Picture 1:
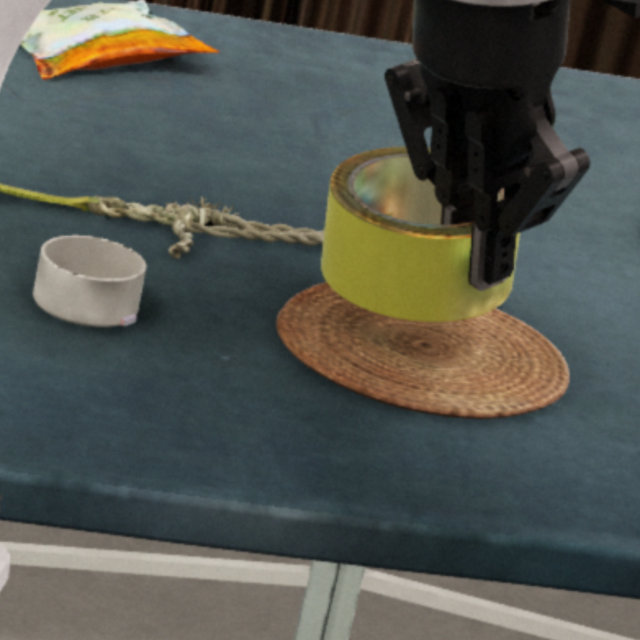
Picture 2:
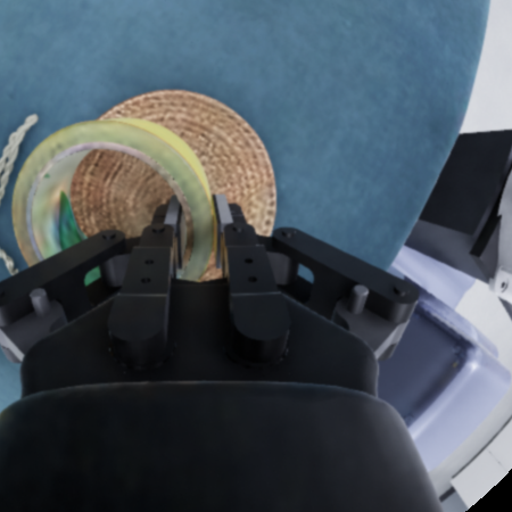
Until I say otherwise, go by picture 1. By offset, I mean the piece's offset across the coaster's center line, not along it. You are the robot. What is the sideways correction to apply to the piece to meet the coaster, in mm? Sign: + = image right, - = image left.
+11.4 mm
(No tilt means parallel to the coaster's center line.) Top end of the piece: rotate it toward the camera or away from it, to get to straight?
Away
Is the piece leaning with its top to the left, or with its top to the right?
Top to the left
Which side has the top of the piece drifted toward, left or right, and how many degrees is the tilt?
Left, 5°
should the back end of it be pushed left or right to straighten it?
right
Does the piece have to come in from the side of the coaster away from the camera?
Yes
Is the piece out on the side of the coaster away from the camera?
Yes
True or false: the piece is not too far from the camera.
False
